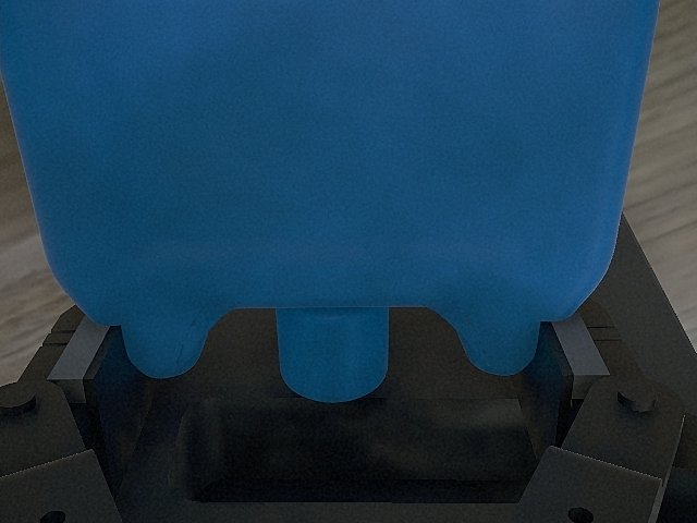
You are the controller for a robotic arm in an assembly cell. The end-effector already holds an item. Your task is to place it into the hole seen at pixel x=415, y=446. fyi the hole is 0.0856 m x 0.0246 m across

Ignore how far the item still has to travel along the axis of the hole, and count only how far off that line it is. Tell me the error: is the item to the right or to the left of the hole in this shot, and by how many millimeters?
To the left, 15 millimeters

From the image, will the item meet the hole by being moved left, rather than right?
No

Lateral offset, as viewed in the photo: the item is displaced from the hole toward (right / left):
Left

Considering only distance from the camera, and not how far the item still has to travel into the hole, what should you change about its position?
Move it closer to the camera

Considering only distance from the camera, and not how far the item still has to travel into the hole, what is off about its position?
It is too far from the camera

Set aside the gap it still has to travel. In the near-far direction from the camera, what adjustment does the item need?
Move it nearer the camera.

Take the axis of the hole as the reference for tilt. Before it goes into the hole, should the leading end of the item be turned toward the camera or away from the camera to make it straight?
away

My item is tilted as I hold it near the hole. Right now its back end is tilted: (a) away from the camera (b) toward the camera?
a
